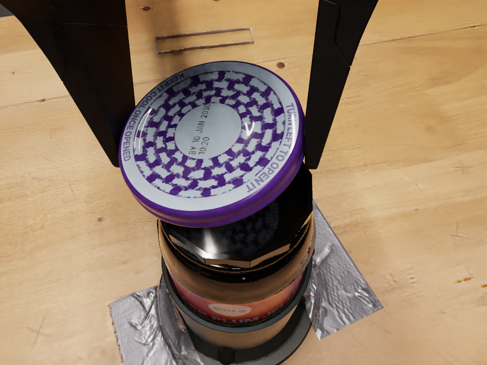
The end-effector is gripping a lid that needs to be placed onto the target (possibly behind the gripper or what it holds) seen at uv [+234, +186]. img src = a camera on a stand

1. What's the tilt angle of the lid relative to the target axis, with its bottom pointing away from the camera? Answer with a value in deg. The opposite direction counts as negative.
1.4
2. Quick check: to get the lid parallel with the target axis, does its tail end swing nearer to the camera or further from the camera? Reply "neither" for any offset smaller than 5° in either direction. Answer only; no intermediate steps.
neither
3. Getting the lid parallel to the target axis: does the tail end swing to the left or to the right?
Right
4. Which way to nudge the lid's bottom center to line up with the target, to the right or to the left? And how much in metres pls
Right, 0.0069 m
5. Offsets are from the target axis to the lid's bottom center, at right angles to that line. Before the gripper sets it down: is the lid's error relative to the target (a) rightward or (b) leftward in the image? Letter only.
b
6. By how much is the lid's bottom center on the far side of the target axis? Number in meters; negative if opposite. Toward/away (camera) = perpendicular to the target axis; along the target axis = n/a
0.0101
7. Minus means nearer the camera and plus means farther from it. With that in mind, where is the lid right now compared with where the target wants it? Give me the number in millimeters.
+10.1 mm
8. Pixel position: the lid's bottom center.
(212, 141)
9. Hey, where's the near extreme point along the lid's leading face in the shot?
(218, 227)
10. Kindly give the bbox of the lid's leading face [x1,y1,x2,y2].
[124, 72, 307, 228]
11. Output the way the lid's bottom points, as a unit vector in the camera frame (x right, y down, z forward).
[0.20, 0.49, 0.85]
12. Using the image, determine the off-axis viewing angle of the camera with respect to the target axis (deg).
31.8°
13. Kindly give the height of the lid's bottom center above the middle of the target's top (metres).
0.0156 m
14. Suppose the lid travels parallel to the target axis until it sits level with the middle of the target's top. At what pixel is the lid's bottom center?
(215, 166)
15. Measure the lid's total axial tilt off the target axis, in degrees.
11.9°
